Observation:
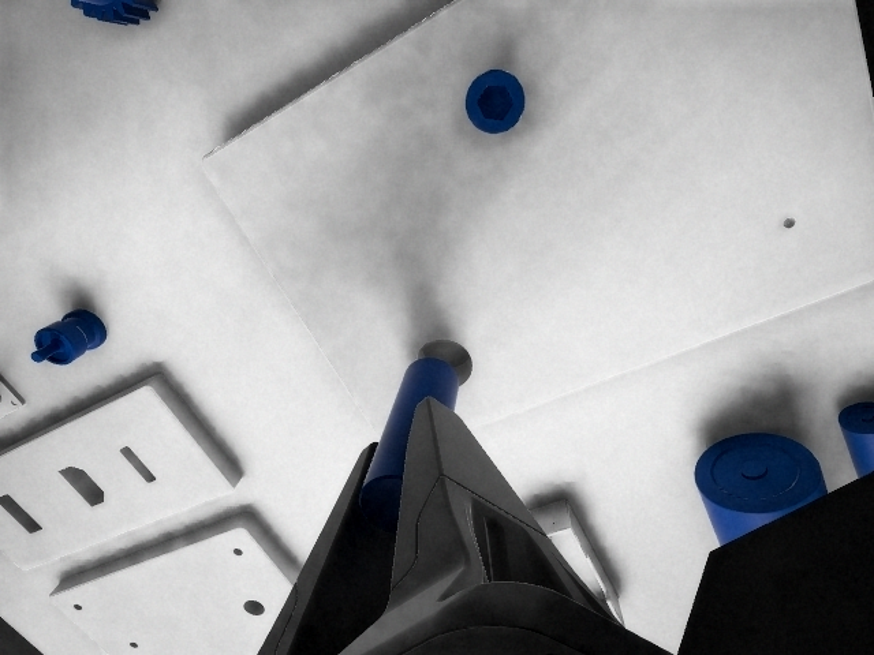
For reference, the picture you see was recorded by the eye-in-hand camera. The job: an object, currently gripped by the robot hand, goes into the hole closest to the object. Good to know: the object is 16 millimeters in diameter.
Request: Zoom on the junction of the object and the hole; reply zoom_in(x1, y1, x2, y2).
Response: zoom_in(290, 290, 530, 530)
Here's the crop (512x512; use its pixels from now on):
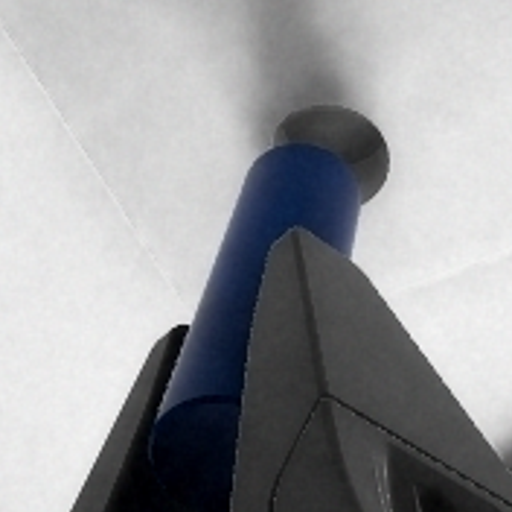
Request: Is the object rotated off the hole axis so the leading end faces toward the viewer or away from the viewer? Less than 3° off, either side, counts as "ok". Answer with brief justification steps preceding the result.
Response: If it were straight, the object would be seen about 31° from end-on
It's seen about 33° from end-on
Its tail end leans 33 - 31 = 2° away from the viewer, so its leading end points toward the viewer
So: ok
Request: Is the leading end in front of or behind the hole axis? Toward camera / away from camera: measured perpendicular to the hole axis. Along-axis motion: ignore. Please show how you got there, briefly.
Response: Leading end at [302, 194], hole at [328, 159]
Gap along the axis ≈ 6.4 mm
Pushed straight in, it lands at [307, 171]
Its miss has a component of 15.0 px away from the viewer
Scale that way ≈ 6.29 px/mm
Offset = 15.0 / 6.29 = 2.4 mm
So: behind
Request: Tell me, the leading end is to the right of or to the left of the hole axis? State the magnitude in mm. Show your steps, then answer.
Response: Leading end at [302, 194], hole at [328, 159]
Gap along the axis ≈ 6.4 mm
Pushed straight in, it lands at [307, 171]
Its miss has a component of 18.5 px to the left
Scale that way ≈ 7.16 px/mm
Offset = 18.5 / 7.16 = 2.6 mm
So: 2.6 mm left
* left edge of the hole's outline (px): [268, 148]
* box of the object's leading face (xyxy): [244, 141, 361, 244]
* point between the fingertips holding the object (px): [259, 308]
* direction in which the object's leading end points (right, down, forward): [0.14, -0.43, 0.89]
